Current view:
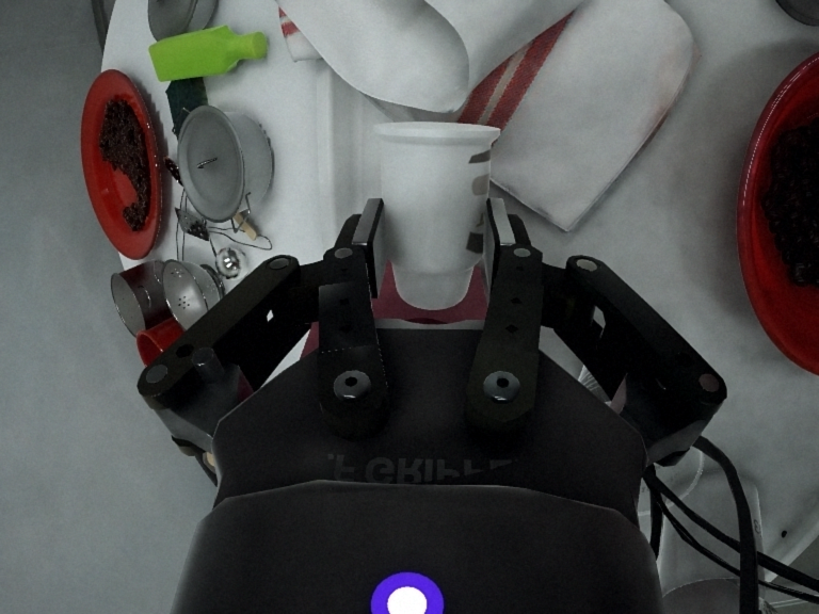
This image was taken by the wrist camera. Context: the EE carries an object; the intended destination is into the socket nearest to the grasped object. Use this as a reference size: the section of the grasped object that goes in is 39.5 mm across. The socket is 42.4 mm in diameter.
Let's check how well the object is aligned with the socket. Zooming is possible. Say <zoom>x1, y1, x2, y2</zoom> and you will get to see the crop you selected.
<zoom>300, 50, 670, 420</zoom>
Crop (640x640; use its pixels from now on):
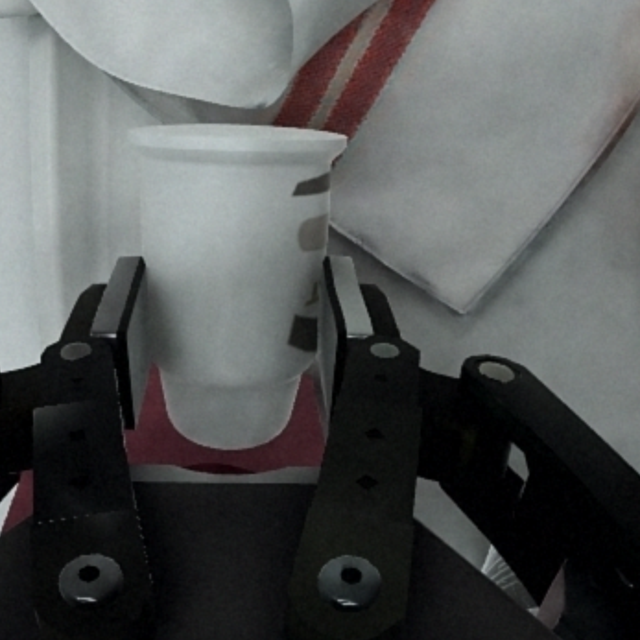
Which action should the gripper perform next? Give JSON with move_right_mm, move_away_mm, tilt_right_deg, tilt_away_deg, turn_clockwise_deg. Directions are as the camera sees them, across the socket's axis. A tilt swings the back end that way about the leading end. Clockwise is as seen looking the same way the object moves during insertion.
{"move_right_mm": 8.3, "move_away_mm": 3.2, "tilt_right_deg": 14, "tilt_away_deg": -3, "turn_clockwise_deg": 0}
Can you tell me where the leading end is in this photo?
[228, 430]
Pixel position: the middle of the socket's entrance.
[234, 513]
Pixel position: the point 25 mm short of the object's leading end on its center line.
[231, 333]
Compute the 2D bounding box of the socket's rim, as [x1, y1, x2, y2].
[156, 463, 309, 570]
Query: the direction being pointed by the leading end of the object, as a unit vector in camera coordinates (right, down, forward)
[-0.01, 0.88, 0.48]
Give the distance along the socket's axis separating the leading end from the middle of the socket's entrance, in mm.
25.8
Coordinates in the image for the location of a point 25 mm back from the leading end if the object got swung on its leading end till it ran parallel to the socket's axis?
[257, 340]
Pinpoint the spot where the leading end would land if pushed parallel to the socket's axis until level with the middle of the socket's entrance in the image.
[202, 509]
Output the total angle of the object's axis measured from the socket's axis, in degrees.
15
